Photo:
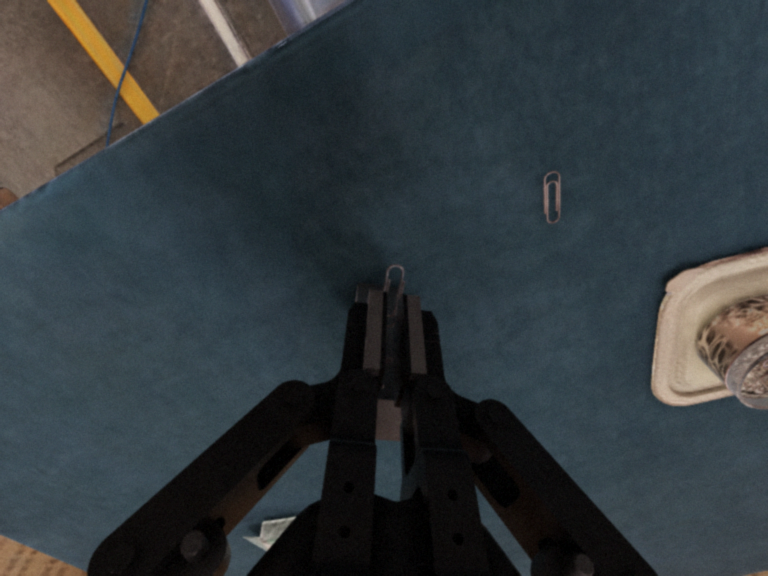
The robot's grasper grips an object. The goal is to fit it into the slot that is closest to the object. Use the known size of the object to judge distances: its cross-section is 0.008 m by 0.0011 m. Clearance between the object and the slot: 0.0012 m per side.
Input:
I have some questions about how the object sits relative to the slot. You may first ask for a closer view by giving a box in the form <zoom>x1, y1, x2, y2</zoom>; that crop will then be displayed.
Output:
<zoom>310, 240, 470, 400</zoom>
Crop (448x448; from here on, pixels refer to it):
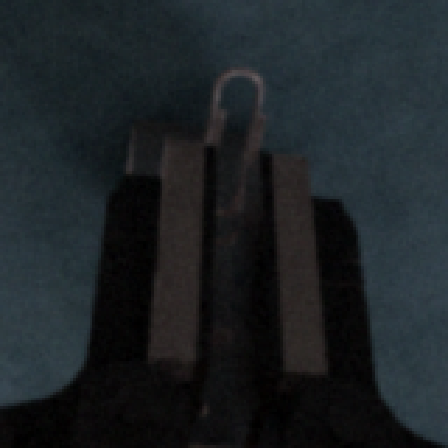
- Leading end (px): (215,246)
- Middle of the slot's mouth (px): (195,333)
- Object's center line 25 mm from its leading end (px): (242,90)
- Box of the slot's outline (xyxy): [162, 322, 228, 343]
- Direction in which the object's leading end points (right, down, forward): [-0.15, 0.90, 0.42]
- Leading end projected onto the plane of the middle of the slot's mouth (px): (193,341)
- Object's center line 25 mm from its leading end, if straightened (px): (247,102)
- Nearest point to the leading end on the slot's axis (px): (216,237)
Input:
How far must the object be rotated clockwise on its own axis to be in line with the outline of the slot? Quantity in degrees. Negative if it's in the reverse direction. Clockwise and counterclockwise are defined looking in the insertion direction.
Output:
0.8
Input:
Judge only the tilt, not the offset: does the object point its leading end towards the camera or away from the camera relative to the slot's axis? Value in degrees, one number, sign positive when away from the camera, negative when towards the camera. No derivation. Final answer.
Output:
-7.9
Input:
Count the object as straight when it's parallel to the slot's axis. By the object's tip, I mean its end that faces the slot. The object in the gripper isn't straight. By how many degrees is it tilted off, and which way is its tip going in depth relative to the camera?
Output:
7.9°, tip toward the camera
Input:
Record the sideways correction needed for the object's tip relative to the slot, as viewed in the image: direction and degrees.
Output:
Left, 2.4°
